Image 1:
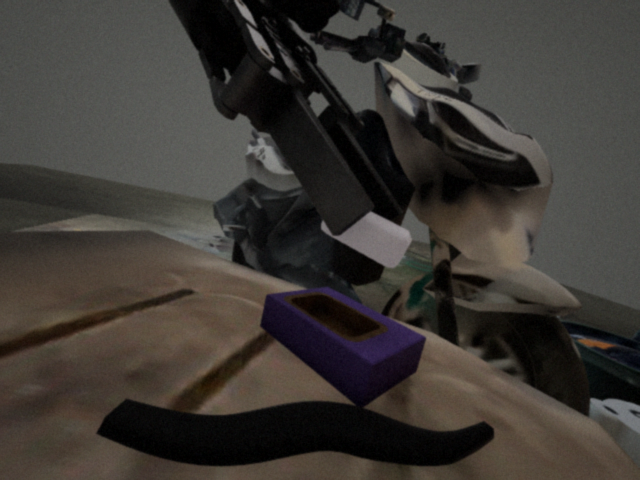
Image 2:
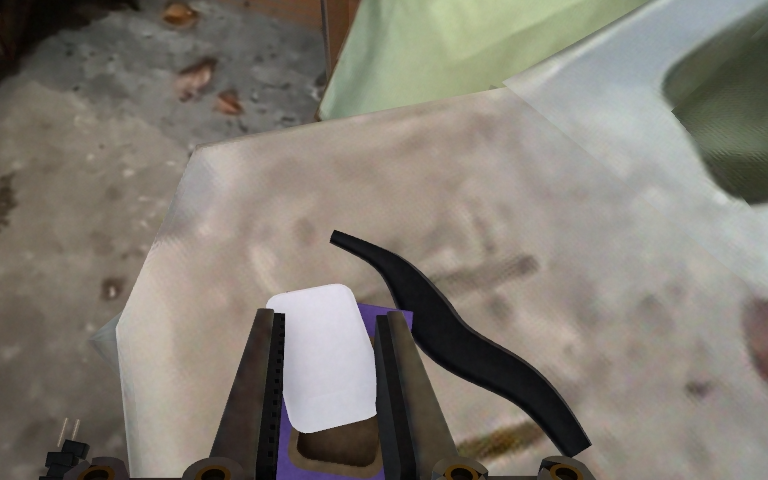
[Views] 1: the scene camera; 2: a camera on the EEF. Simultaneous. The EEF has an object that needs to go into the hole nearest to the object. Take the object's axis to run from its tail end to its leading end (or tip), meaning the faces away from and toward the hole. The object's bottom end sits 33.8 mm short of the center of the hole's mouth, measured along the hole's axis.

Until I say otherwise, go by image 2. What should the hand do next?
Tilt the object's tail end 15° toward the bottom of the picture, pivoting on its leading end. Twist it 24° clockwise, as seen from its tail end. Move the object 8.4 mm to the right and 0.7 mm toward the bottom of the picture. Then push it straight in.
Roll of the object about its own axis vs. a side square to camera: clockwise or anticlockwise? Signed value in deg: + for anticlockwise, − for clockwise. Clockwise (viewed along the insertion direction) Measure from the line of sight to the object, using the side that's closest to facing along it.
18
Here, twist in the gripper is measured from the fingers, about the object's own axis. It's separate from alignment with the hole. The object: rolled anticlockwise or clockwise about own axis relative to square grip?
Anticlockwise
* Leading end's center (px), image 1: (359, 245)
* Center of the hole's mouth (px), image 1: (334, 312)
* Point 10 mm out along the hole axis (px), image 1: (338, 293)
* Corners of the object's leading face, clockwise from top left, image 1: (317, 230), (334, 225), (398, 260), (392, 272)
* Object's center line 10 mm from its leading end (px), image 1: (369, 227)
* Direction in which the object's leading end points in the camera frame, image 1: [-0.40, 0.87, 0.30]
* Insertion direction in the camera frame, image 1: [-0.21, 0.96, 0.15]
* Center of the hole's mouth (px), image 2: (344, 400)
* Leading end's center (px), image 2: (321, 368)
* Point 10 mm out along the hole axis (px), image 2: (346, 393)
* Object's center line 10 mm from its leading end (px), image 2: (323, 350)
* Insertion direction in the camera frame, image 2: [-0.10, 0.45, 0.89]
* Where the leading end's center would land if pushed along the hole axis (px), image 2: (319, 398)
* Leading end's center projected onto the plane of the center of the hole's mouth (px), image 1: (344, 309)
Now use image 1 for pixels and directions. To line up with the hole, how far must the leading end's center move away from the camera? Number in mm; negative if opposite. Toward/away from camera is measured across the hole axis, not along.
-7.1
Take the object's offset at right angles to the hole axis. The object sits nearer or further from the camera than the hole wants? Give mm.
Further, 7.1 mm.
